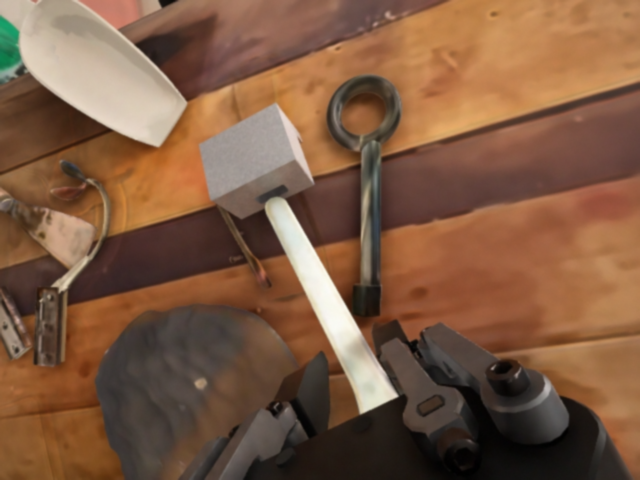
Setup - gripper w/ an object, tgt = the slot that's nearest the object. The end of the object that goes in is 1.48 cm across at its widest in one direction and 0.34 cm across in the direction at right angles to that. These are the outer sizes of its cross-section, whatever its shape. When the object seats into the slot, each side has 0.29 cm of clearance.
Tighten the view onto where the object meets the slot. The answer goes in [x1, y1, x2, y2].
[200, 150, 350, 300]
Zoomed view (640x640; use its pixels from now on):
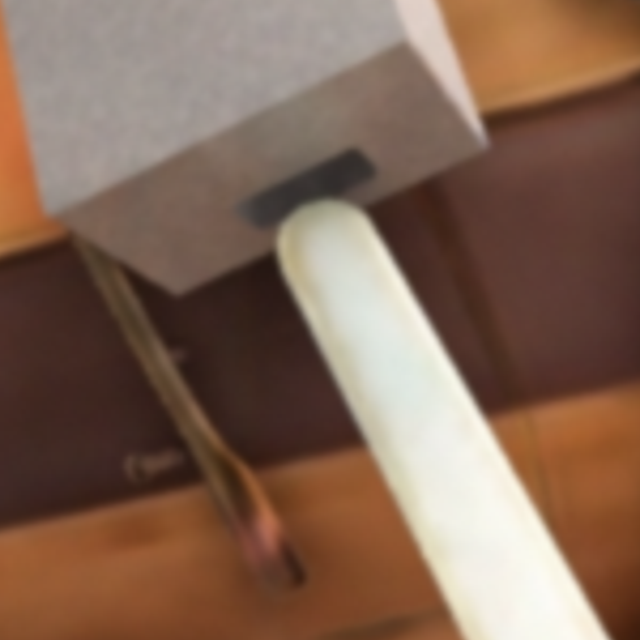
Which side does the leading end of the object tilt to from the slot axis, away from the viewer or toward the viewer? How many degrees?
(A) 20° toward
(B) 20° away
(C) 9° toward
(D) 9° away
C
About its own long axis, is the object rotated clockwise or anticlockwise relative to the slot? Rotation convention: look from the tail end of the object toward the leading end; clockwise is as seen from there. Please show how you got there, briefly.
Across its leading end, its midline runs from x=277, y=221 to x=334, y=194
Matched to the slot, that would run from x=280, y=225 to x=332, y=191
So it's rolled about 19° clockwise
Answer: clockwise
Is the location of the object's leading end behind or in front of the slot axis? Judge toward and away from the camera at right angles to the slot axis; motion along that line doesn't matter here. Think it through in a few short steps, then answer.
Leading end at x=306, y=208, slot at x=306, y=190
Gap along the axis ≈ 4.3 mm
Pushed straight in, it lands at x=298, y=183
Its miss has a component of 8.7 px toward the viewer
Scale that way ≈ 3.85 px/mm
Offset = 8.7 / 3.85 = 2.3 mm
Answer: in front
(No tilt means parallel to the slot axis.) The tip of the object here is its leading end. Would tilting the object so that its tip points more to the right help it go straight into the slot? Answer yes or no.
yes
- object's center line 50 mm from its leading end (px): x=473, y=519
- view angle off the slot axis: 57°
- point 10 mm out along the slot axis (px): x=323, y=248
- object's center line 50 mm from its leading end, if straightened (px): x=403, y=535
